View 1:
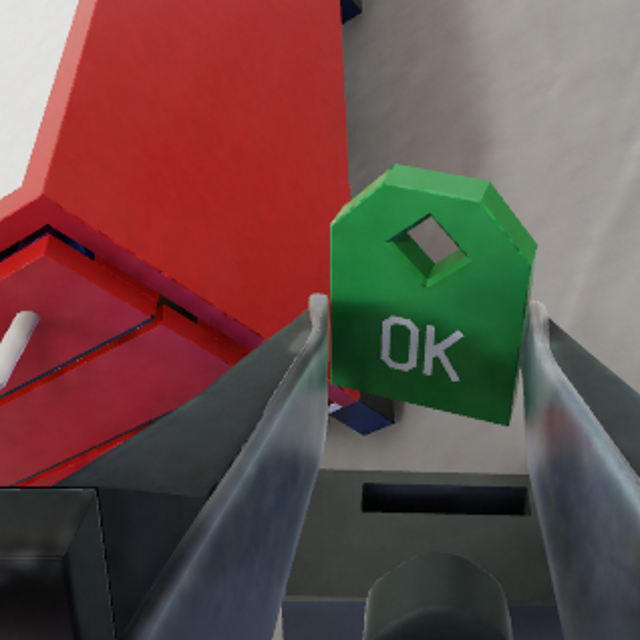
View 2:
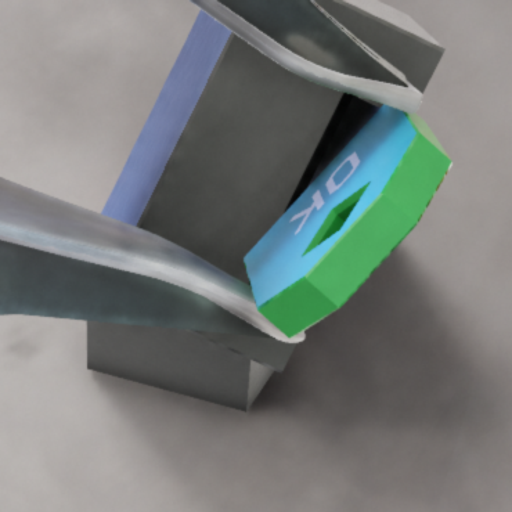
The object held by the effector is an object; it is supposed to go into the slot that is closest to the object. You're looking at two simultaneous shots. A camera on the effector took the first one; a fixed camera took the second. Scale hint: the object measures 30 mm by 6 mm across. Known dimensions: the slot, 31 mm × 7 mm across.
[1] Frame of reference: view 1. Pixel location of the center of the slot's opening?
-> (446, 499)
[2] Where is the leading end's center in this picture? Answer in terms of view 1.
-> (422, 393)
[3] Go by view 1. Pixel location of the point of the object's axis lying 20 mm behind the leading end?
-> (429, 295)
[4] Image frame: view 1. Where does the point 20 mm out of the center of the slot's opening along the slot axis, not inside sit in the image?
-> (452, 413)
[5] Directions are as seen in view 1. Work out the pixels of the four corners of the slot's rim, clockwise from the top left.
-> (362, 483), (527, 487), (531, 516), (360, 512)
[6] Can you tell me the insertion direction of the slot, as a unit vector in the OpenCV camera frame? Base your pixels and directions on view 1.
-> [-0.06, 0.90, 0.44]
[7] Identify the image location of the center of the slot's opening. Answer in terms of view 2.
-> (317, 198)
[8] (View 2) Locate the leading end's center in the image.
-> (334, 191)
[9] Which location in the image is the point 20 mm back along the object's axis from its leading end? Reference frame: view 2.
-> (346, 219)
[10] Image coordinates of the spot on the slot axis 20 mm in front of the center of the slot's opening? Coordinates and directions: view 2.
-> (339, 230)
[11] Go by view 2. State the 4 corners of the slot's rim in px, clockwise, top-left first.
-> (344, 91), (388, 111), (291, 305), (247, 285)
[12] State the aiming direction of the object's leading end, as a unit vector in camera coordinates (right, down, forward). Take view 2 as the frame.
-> [-0.02, -0.21, 0.98]
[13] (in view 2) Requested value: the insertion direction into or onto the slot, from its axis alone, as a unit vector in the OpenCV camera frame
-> [-0.10, -0.24, 0.97]
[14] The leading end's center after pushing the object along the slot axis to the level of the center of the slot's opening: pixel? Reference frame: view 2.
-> (303, 148)
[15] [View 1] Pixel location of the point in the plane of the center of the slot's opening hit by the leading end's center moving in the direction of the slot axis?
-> (415, 520)
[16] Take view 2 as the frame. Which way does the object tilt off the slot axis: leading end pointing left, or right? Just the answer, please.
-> right
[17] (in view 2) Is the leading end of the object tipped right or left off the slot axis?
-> right
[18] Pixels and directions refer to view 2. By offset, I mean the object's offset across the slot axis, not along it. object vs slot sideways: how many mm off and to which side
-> 2.2 mm, left
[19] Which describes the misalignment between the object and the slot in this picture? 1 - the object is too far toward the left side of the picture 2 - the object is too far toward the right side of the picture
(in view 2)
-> 1
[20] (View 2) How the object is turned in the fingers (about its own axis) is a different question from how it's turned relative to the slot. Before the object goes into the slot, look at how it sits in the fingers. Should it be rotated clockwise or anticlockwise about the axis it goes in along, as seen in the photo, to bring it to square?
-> It should be rotated anticlockwise.
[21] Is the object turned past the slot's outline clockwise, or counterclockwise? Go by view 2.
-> clockwise
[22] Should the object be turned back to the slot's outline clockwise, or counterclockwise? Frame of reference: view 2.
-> counterclockwise
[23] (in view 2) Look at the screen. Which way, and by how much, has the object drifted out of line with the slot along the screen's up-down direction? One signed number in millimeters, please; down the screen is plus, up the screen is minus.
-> -7.3 mm
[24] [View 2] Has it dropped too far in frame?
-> No
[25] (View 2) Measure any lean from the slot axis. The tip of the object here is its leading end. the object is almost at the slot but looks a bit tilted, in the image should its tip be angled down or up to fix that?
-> its tip should be angled up.
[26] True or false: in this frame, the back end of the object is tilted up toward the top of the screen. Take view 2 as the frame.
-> True
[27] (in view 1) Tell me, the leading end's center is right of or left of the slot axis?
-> left
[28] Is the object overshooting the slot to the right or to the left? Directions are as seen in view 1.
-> left
